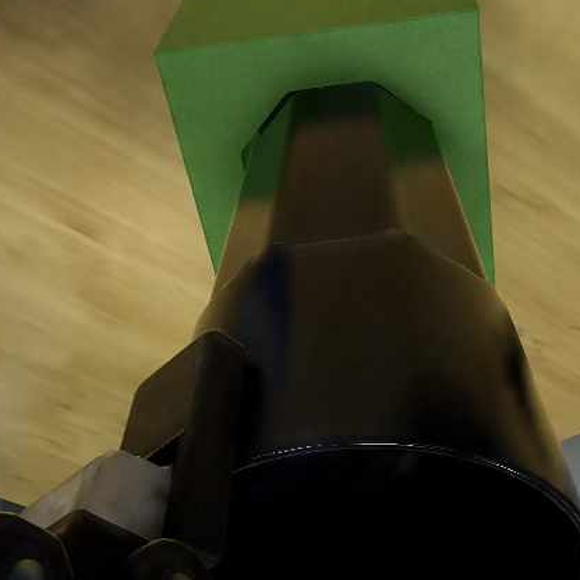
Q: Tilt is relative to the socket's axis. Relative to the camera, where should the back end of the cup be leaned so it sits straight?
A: Toward the camera

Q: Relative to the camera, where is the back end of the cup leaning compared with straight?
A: Away from the camera

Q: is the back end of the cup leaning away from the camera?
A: yes

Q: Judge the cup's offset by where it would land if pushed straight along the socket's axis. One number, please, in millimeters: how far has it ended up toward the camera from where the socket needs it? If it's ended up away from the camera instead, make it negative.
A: +6 mm

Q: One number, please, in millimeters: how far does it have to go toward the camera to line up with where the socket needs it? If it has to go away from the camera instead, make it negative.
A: -6 mm
